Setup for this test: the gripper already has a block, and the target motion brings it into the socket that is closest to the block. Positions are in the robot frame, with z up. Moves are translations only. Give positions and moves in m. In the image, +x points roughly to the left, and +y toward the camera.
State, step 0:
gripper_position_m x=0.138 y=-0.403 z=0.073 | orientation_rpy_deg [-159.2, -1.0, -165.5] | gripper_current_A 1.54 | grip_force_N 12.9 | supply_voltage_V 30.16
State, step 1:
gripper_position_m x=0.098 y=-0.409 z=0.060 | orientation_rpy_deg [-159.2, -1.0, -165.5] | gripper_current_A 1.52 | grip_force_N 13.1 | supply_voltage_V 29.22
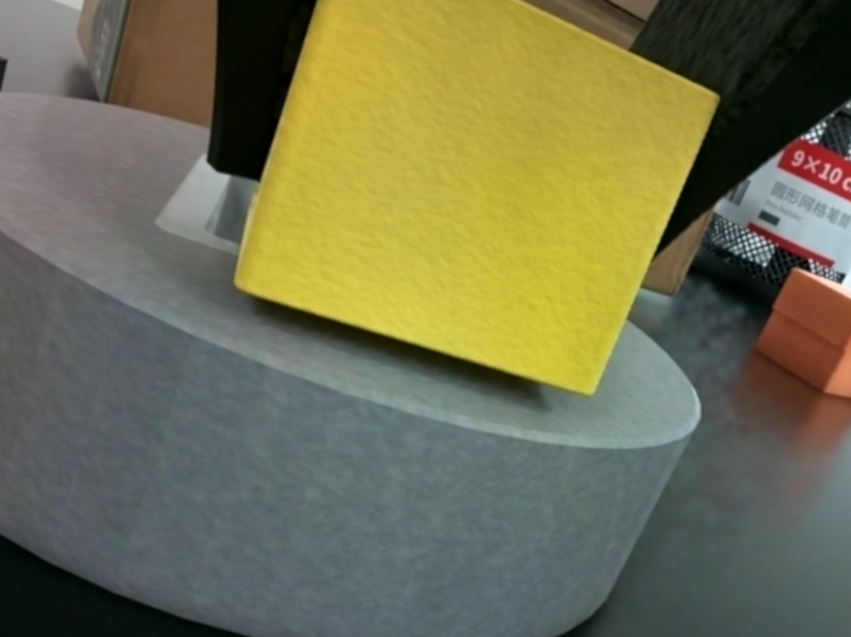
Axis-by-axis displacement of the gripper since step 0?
x=-0.040 y=-0.006 z=-0.013
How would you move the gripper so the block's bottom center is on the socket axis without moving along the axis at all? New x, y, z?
x=0.107 y=-0.433 z=0.060
